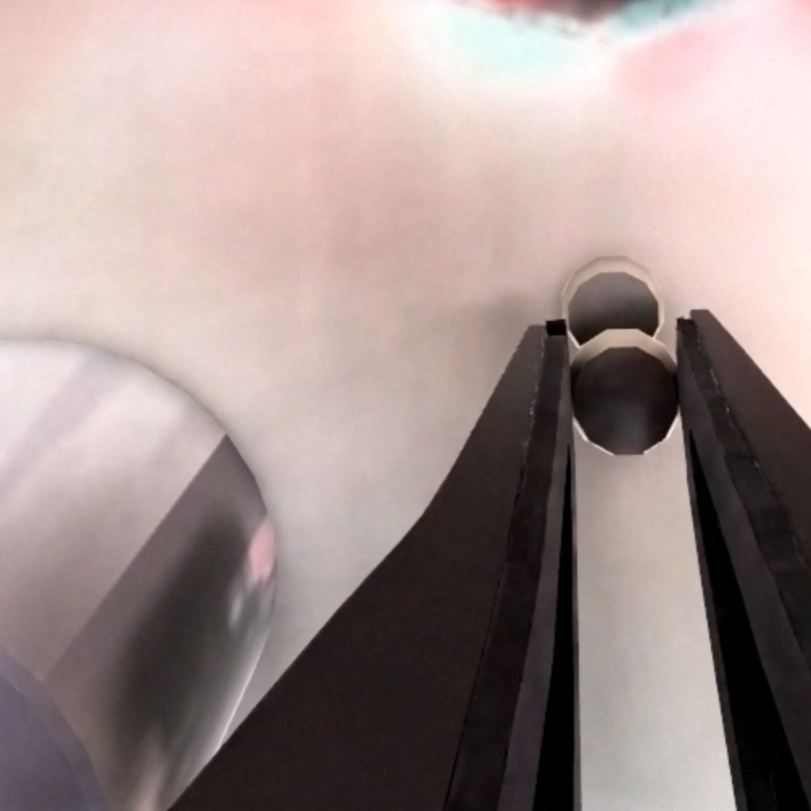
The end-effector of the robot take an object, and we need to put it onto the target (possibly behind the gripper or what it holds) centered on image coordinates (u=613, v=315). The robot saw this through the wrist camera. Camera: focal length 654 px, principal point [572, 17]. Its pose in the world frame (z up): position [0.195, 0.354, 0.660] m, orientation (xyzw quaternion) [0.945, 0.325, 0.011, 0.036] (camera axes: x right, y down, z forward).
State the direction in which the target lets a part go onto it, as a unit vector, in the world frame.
[0.00, 0.00, -1.00]
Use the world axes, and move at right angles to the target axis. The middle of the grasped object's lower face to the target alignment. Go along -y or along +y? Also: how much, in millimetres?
3.6 mm +y
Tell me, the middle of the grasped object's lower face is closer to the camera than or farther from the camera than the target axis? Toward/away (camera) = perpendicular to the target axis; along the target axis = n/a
farther
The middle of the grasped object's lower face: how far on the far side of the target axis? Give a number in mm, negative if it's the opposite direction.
5.4
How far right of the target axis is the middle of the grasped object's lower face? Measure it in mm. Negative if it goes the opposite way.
0.3
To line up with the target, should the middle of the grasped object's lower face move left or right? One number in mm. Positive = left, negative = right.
0.3
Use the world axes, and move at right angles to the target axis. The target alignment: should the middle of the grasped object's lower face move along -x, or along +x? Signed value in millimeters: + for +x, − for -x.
-4.0
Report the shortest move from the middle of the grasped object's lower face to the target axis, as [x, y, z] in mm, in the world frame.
[-4.0, 3.6, 0.0]
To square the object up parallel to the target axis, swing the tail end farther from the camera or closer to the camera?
farther
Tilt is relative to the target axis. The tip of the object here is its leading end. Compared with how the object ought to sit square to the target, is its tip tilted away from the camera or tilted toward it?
Away from the camera
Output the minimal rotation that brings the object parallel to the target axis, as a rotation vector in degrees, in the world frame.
[6, 6, 0]
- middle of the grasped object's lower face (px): [623, 384]
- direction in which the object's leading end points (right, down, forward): [0.03, 0.07, 1.00]
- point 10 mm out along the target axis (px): [617, 354]
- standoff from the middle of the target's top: 8.6 mm
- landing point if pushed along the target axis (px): [619, 348]
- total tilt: 8°
